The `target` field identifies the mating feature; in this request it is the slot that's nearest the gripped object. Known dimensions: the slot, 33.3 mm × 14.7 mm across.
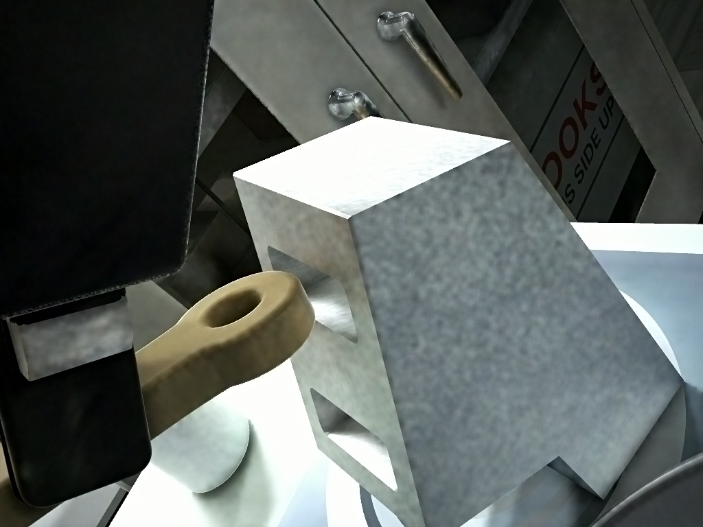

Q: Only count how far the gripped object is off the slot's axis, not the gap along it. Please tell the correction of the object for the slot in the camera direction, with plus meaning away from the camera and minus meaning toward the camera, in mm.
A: +3 mm
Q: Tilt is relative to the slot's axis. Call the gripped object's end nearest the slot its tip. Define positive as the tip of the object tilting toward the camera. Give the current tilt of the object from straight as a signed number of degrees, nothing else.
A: 3.0
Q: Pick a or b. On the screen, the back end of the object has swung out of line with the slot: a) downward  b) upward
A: a
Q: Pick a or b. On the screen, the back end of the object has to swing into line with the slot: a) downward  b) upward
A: b
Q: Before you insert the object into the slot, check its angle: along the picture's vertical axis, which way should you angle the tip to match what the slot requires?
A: Down
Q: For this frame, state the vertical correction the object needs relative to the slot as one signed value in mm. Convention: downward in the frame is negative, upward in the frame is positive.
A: -2 mm
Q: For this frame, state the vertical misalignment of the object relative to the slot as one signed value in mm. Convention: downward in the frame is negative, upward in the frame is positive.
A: +2 mm
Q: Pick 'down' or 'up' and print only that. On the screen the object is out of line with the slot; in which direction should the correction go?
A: down
